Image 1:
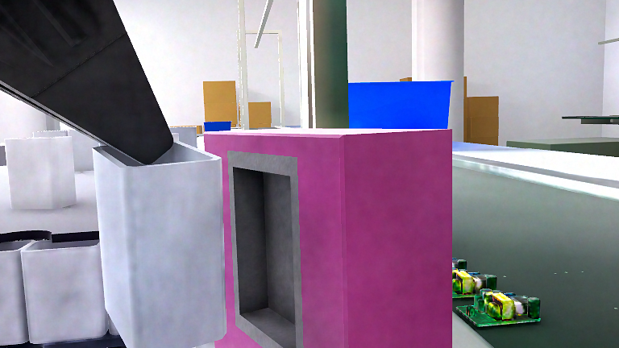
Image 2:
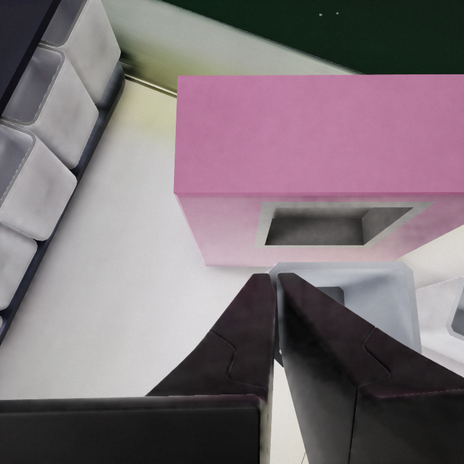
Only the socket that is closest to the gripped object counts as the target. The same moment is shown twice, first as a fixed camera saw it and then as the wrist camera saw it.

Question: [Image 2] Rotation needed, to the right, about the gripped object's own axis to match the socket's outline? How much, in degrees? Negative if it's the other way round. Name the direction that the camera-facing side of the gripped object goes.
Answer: -6
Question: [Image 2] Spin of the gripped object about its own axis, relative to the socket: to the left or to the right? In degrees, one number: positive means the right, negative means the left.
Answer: 6
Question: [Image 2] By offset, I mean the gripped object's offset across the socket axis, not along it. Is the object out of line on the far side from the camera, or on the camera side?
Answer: On the camera side, 9 mm.
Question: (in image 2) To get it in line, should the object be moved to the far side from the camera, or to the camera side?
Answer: To the far side from the camera, 9 mm.
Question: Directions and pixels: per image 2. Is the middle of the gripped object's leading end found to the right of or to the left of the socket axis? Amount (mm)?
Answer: left, 4 mm
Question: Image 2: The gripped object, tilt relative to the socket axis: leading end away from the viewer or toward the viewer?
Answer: toward
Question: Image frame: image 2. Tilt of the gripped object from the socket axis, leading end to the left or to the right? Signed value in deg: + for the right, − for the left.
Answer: -1
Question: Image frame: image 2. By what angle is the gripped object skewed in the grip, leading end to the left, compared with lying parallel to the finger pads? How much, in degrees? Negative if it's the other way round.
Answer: 0
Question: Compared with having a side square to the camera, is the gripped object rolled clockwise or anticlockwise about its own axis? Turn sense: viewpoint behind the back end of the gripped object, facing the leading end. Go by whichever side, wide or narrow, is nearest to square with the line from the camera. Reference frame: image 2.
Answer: clockwise
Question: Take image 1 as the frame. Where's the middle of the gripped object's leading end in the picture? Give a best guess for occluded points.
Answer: (201, 231)
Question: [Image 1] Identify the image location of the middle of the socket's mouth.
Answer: (261, 253)
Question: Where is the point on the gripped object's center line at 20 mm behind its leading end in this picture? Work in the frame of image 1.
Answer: (129, 244)
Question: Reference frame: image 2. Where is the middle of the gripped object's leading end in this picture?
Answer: (314, 273)
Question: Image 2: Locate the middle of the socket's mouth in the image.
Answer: (326, 229)
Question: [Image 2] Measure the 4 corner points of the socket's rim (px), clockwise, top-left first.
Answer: (275, 207), (413, 207), (363, 245), (264, 245)
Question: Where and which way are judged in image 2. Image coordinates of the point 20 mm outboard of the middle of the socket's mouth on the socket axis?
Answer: (329, 291)
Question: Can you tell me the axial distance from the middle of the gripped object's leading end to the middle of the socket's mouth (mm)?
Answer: 16 mm
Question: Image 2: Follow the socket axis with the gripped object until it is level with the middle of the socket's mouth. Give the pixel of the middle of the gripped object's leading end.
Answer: (312, 223)
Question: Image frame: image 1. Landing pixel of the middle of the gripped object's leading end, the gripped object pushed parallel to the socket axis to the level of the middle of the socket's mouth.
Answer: (252, 224)
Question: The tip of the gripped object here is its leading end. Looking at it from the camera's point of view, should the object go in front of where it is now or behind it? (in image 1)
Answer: front
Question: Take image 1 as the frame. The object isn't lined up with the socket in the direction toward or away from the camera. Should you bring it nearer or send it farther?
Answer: Nearer
